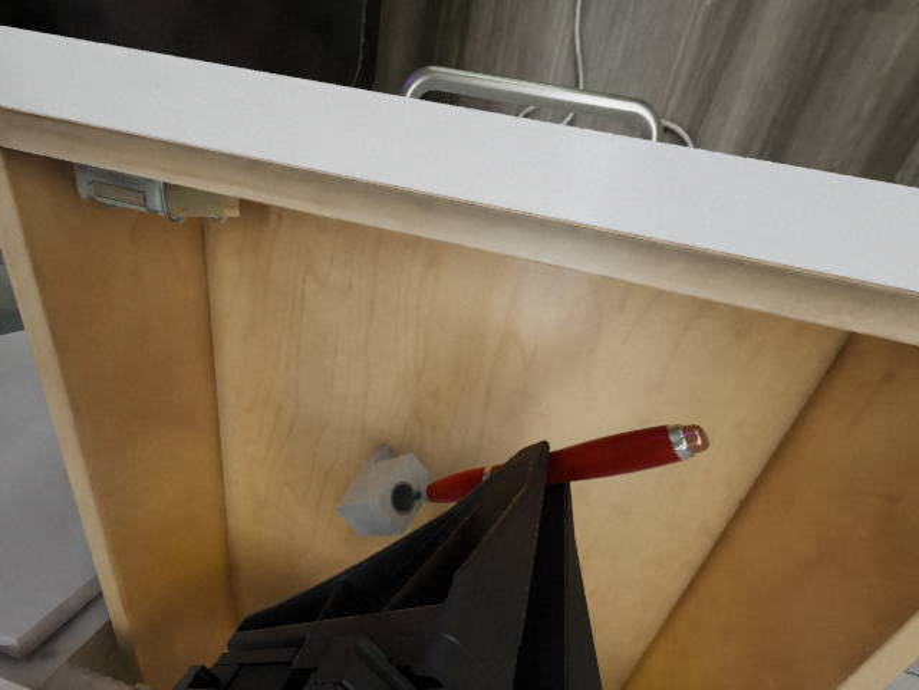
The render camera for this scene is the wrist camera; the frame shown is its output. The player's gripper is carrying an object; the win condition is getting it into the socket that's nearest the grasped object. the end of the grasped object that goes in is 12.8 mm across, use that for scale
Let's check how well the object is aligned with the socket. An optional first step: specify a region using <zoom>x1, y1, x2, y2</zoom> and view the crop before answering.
<zoom>340, 440, 490, 590</zoom>
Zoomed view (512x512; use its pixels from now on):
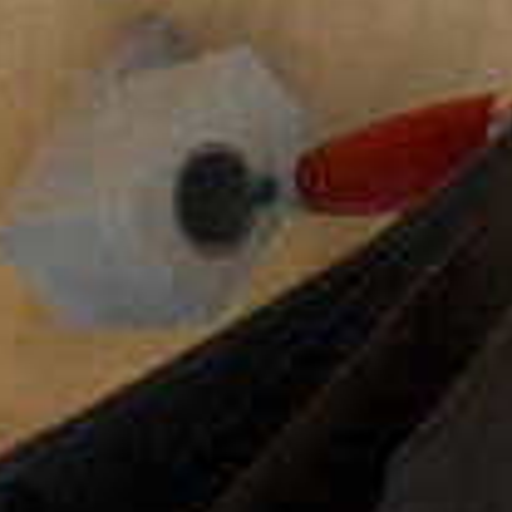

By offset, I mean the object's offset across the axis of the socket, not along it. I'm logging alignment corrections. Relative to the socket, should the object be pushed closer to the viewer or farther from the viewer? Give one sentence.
It should be pushed closer to the viewer.

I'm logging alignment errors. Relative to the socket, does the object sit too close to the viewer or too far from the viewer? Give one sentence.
It sits too far from the viewer.

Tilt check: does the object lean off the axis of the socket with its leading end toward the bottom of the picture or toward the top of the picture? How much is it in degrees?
down, 2°

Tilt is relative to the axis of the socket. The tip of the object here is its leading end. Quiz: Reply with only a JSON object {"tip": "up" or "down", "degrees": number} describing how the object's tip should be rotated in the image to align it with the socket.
{"tip": "up", "degrees": 2}
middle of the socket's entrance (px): [215, 198]
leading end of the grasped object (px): [255, 193]
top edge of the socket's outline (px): [212, 151]
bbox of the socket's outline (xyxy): [179, 151, 250, 248]
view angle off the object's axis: 39°
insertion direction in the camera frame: [-0.71, 0.36, 0.61]
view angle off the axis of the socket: 37°
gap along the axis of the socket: 3.9 mm
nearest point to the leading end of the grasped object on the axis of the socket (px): [231, 196]
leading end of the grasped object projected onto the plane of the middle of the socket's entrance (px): [239, 195]
